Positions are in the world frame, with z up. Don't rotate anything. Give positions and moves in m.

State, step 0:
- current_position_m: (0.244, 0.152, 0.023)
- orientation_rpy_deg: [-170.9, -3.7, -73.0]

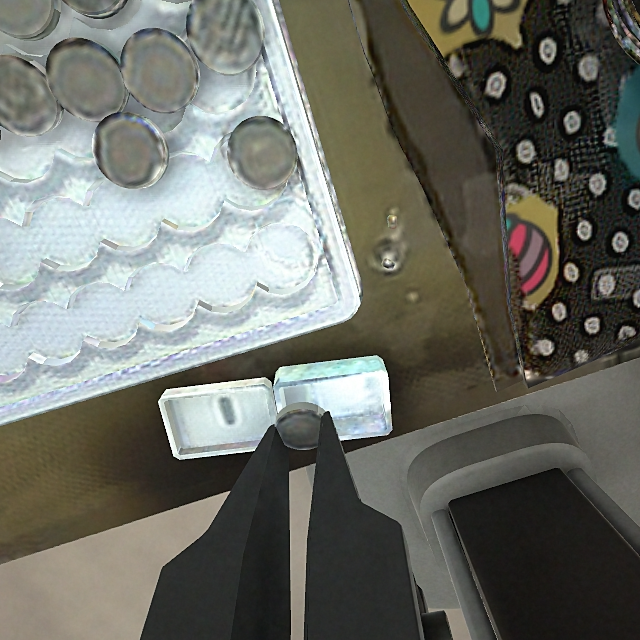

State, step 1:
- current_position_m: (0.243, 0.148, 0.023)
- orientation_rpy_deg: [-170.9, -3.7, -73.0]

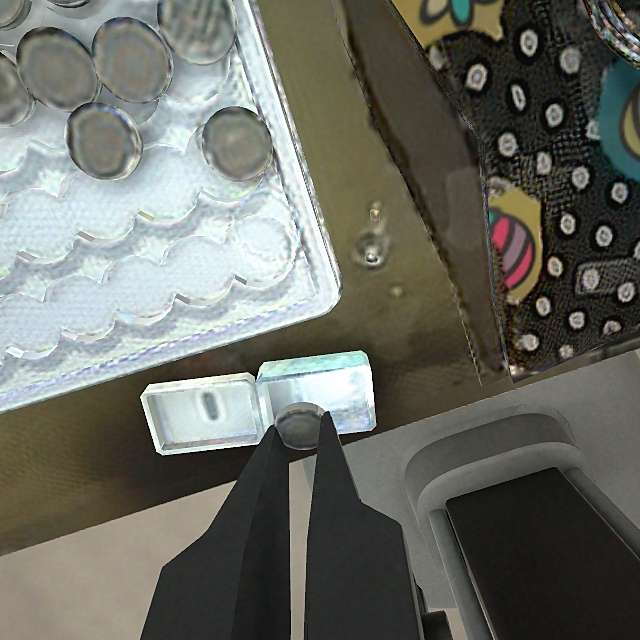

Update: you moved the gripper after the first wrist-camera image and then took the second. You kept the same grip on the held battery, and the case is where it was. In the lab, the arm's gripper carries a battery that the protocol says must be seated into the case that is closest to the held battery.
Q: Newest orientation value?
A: [-170.9, -3.7, -73.0]
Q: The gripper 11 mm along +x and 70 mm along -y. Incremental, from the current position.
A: (0.011, -0.070, 0.000)
